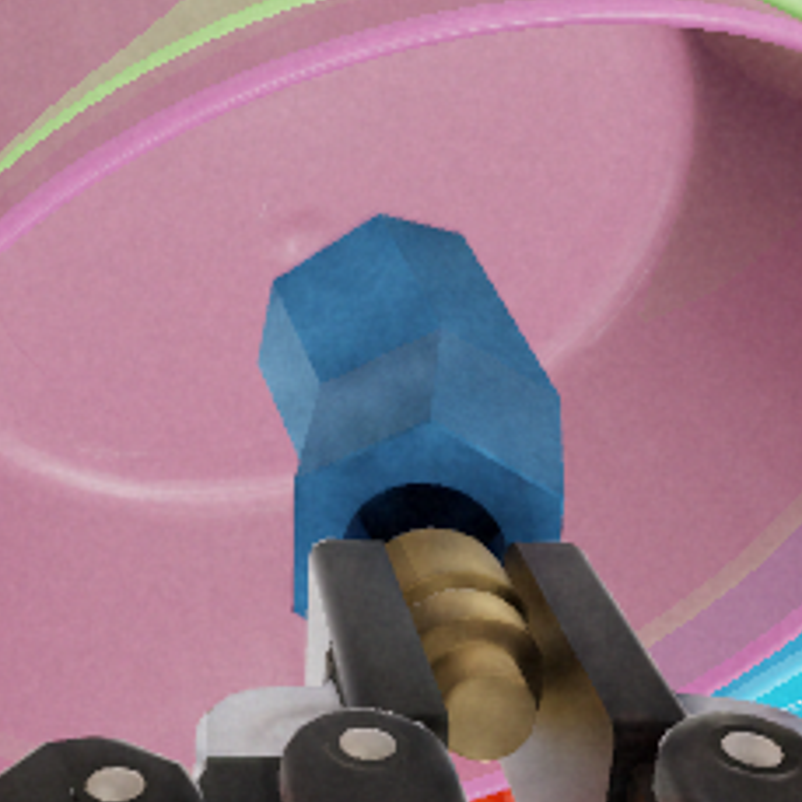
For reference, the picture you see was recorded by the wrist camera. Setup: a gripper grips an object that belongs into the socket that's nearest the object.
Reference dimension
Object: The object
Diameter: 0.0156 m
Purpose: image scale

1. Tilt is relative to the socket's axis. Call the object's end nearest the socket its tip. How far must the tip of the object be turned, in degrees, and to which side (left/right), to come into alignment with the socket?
14 degrees, right
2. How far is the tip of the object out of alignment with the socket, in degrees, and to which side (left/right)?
14 degrees, left
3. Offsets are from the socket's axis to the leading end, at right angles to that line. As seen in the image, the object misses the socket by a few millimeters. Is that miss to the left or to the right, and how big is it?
To the right, 0.8 mm
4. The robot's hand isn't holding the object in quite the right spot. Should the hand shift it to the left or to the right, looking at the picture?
It should shift it to the left.
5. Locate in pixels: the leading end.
[427, 600]
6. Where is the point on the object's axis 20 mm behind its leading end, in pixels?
[475, 694]
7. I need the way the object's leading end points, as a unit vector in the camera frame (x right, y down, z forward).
[-0.01, -0.31, 0.95]
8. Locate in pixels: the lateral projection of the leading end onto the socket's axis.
[421, 580]
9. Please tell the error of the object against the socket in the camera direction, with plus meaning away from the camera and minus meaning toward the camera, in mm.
+2.1 mm
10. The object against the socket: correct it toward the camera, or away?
toward the camera
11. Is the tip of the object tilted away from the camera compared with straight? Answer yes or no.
yes
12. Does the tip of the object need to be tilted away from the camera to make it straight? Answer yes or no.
no
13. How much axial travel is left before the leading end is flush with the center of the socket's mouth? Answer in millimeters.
4.6 mm
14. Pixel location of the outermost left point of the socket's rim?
[339, 548]
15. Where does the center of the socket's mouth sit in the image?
[423, 558]
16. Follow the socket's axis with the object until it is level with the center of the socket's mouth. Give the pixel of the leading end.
[430, 578]
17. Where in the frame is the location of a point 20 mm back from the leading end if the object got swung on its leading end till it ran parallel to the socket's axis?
[416, 711]
